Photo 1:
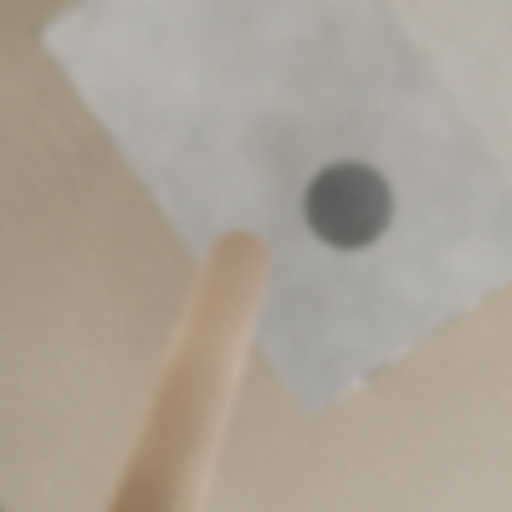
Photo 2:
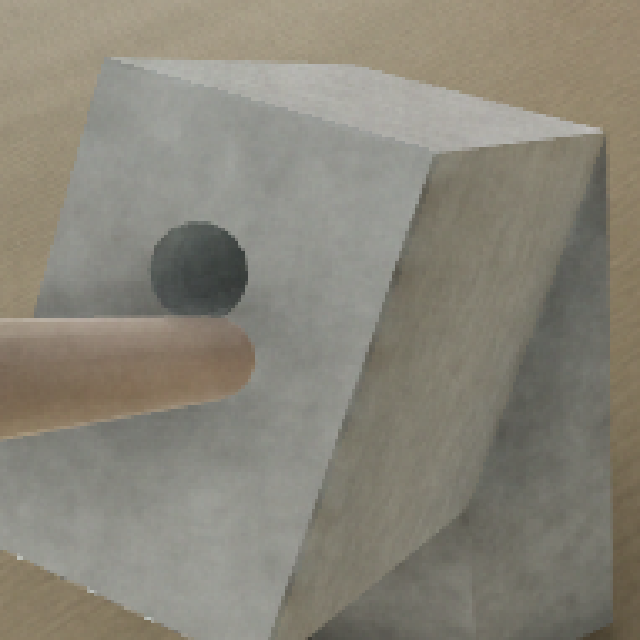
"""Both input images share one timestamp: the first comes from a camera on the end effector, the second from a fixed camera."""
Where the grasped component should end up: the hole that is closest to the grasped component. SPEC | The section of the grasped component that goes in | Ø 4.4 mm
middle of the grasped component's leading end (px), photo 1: [240, 257]
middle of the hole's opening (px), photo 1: [348, 205]
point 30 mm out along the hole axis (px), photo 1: [271, 315]
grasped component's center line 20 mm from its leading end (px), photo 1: [204, 364]
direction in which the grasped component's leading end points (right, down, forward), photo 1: [0.18, -0.45, 0.88]
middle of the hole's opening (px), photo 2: [197, 271]
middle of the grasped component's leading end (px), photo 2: [219, 357]
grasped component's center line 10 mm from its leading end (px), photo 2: [142, 365]
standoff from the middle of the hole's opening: 8.4 mm
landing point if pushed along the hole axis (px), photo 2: [278, 336]
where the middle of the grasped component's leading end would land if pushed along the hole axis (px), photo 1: [262, 228]
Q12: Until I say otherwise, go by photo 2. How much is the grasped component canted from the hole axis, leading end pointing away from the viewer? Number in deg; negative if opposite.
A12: 4
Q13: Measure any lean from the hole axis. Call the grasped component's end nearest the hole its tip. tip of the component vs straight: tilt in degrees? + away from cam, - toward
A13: +4°
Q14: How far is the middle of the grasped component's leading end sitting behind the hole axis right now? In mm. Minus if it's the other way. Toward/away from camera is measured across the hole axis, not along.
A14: -3.2
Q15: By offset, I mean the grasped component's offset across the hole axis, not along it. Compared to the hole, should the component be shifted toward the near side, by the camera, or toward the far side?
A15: Toward the far side, 3.2 mm.
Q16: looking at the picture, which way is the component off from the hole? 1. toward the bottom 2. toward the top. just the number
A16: 1
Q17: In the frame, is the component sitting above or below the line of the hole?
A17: Below
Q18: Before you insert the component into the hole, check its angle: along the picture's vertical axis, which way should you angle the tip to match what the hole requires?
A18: Up
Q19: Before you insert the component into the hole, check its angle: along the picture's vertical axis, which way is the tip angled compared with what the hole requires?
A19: Down
